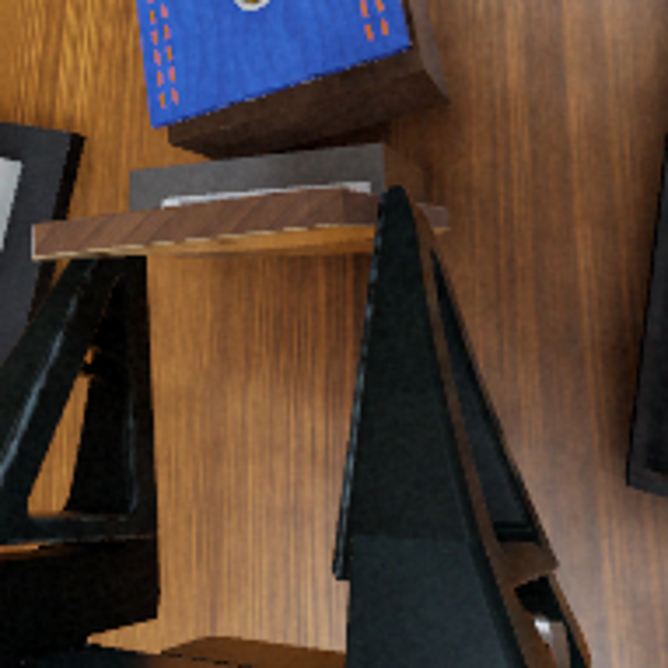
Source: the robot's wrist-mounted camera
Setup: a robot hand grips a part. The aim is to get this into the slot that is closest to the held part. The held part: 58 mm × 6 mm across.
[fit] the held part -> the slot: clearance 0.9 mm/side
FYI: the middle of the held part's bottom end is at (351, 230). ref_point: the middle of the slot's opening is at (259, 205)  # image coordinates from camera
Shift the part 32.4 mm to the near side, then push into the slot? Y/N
No. That move goes the wrong way. Tilt the part's tail end 3.7° toward the top of the picture and 2.2° to the far side, pivoting on its leading end. Twist it 2.4° clockwise, as seen from its tail end. Shift the part 32.4 mm to the far side. Then guide it straight in.
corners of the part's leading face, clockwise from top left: (268, 228), (440, 210), (443, 231), (269, 248)
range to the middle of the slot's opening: 21.8 cm
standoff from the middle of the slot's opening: 2.3 mm
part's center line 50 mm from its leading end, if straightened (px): (282, 213)
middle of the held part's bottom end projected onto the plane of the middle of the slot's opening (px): (353, 230)
